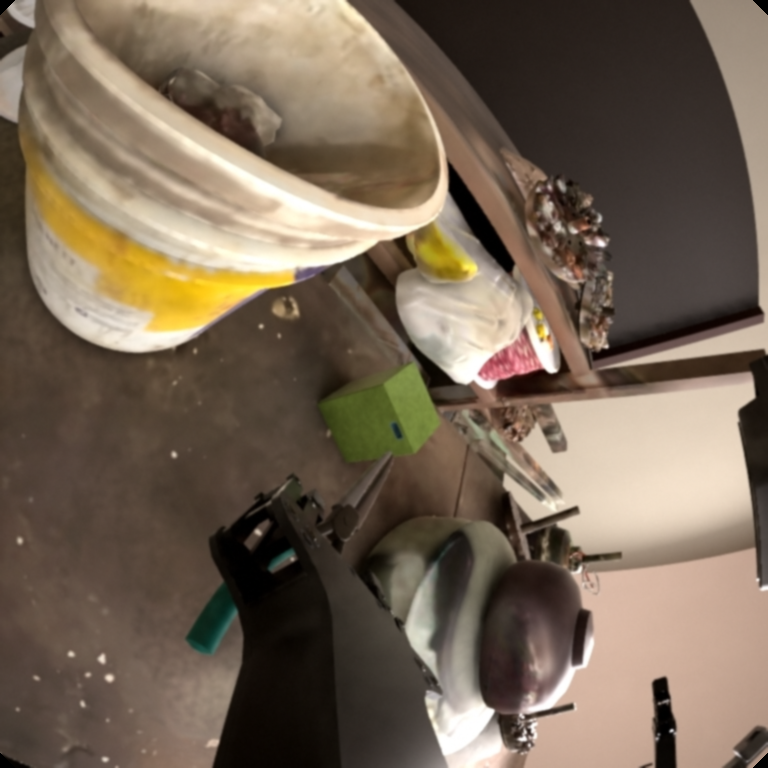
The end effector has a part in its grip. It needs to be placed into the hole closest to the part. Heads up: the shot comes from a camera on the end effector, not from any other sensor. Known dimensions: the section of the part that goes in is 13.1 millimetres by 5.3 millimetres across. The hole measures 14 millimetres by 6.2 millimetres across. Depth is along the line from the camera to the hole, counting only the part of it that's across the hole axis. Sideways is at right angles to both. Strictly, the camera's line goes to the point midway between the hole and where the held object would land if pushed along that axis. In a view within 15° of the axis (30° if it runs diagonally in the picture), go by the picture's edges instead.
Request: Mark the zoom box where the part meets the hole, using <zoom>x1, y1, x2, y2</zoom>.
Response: <zoom>350, 410, 450, 510</zoom>
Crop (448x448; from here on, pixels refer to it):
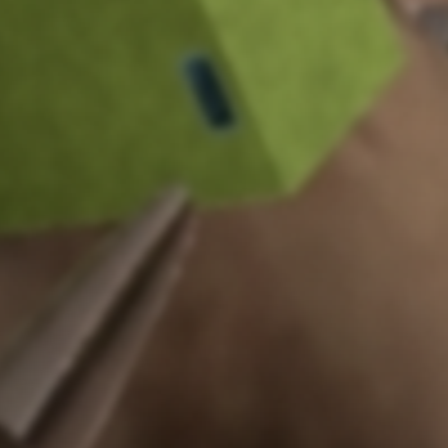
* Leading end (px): (185, 197)
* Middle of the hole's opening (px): (209, 93)
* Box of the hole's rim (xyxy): [179, 55, 239, 130]
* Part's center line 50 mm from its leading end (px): (73, 357)
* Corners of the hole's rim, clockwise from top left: (179, 61), (207, 55), (239, 125), (211, 130)
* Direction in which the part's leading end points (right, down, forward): [0.32, -0.27, 0.91]
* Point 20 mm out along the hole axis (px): (150, 150)
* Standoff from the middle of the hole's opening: 26.6 mm
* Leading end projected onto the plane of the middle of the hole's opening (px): (261, 117)
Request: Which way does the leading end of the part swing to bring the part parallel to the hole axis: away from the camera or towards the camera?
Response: Towards
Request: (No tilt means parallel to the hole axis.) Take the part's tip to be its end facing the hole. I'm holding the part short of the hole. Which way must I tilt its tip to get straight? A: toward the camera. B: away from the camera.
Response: A
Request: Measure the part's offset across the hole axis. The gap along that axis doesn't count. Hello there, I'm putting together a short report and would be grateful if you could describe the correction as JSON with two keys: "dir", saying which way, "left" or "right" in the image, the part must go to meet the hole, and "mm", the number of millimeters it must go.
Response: {"dir": "left", "mm": 9.4}
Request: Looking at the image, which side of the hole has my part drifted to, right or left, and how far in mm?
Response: Right, 9.4 mm
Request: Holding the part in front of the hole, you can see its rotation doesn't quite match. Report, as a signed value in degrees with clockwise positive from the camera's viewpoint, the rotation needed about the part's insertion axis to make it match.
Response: +9 degrees
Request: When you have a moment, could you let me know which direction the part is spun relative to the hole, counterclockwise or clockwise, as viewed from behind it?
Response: Counterclockwise
